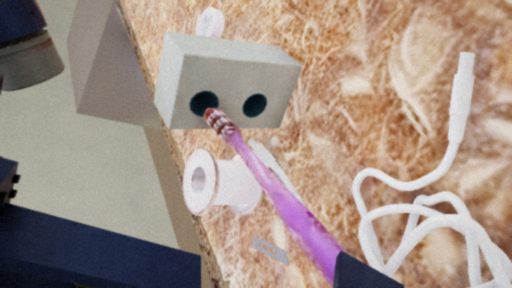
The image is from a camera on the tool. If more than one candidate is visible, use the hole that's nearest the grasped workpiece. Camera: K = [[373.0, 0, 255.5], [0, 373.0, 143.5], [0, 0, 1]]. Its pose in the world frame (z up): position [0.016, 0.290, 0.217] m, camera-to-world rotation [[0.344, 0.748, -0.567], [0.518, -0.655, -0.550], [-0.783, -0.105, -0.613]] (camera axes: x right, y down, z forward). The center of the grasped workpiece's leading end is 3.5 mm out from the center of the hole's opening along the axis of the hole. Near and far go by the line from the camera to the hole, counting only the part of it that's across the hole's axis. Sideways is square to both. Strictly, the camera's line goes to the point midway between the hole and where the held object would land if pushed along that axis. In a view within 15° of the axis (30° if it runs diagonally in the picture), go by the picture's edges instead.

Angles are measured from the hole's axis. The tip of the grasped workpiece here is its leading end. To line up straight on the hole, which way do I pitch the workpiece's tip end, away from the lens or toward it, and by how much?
Away from the lens, 2°

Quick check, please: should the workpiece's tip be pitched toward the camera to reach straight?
No

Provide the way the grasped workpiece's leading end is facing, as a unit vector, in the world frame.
[-0.97, -0.24, 0.06]

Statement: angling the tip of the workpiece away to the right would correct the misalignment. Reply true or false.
true

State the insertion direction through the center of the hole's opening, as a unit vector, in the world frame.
[-0.97, -0.24, 0.00]

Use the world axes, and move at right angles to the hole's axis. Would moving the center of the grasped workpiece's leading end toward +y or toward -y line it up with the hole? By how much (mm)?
2.5 mm +y

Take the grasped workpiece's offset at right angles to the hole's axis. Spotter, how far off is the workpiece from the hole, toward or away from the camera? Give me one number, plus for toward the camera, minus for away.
-4.8 mm
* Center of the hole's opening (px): (204, 104)
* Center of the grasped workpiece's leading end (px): (210, 111)
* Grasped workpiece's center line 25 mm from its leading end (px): (228, 132)
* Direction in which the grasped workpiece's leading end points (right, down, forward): [-0.51, -0.57, 0.65]
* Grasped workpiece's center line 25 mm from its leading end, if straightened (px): (225, 132)
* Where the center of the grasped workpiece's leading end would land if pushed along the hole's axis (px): (208, 108)
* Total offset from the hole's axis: 4.8 mm
